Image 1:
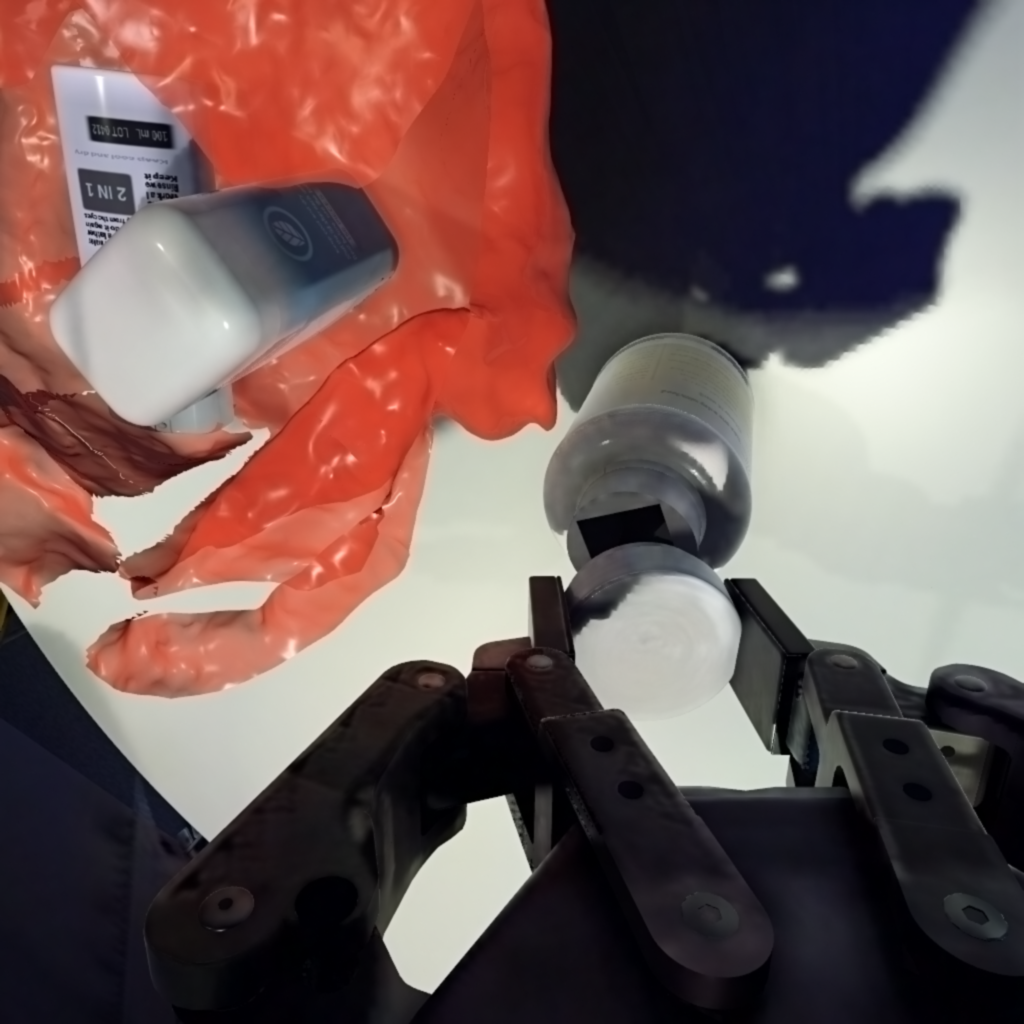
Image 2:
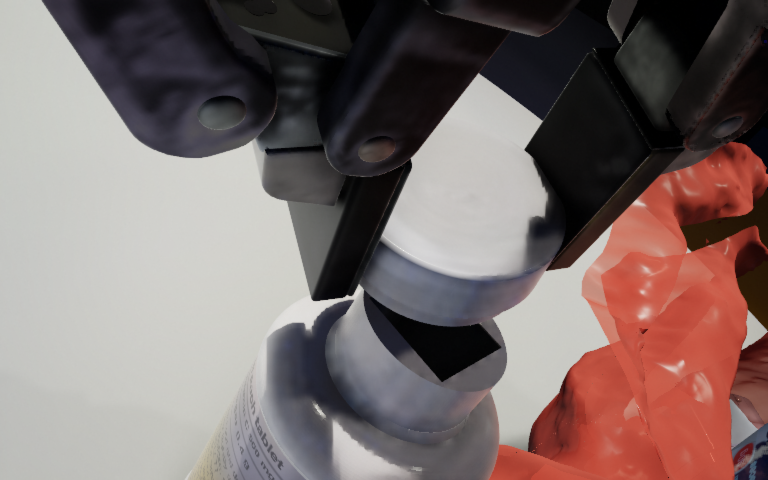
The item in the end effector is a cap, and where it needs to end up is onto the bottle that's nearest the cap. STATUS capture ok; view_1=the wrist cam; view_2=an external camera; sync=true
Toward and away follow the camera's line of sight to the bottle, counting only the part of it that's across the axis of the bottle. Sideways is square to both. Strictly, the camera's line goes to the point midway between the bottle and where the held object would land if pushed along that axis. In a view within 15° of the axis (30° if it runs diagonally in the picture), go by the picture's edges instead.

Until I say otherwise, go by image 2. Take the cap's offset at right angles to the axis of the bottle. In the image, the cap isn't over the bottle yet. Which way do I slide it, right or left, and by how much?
Right, 9.3 mm
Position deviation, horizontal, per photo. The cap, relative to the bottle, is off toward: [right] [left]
Left
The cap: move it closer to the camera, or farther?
Closer
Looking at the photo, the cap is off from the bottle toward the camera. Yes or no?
No
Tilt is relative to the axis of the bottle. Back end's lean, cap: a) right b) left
b
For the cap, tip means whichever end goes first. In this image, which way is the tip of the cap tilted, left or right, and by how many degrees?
Right, 7 degrees
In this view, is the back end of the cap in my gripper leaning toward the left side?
Yes
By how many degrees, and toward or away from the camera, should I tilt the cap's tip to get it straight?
15 degrees, toward the camera.
